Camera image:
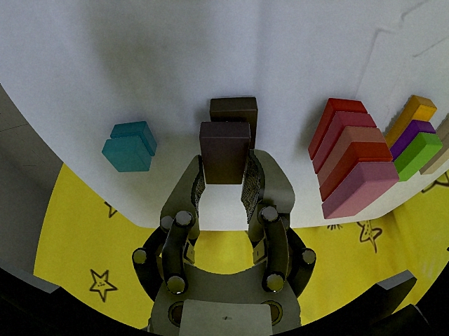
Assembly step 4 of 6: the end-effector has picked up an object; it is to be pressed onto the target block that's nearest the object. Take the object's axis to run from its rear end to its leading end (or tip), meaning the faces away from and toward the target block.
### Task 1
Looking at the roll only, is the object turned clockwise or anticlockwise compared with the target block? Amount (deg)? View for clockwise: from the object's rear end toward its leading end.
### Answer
4° clockwise

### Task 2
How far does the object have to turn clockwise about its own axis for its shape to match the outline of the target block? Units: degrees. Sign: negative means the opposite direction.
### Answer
-4

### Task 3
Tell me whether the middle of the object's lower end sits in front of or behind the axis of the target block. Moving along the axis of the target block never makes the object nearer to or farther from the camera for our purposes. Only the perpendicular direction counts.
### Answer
behind

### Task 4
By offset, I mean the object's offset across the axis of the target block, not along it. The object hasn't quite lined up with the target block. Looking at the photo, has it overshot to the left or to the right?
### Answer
It has overshot to the left.

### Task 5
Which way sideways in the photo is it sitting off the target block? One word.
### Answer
left

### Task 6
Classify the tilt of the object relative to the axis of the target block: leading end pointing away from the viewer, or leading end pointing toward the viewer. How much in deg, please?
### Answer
1° toward

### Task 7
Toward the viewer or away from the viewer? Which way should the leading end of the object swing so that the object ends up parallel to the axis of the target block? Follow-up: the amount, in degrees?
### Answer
1° away

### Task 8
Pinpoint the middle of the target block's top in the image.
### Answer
(234, 141)

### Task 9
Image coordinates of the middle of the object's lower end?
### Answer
(224, 150)

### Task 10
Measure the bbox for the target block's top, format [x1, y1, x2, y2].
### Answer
[208, 108, 258, 165]

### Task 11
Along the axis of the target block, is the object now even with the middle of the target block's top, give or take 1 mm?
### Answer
no

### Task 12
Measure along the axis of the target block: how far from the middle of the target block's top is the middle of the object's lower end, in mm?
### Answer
4 mm

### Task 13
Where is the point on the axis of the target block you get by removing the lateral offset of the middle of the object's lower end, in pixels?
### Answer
(235, 146)

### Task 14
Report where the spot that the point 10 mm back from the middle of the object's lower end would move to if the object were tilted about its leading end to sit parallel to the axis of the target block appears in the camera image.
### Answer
(224, 161)

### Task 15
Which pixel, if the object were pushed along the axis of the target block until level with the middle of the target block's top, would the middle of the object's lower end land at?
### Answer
(224, 145)
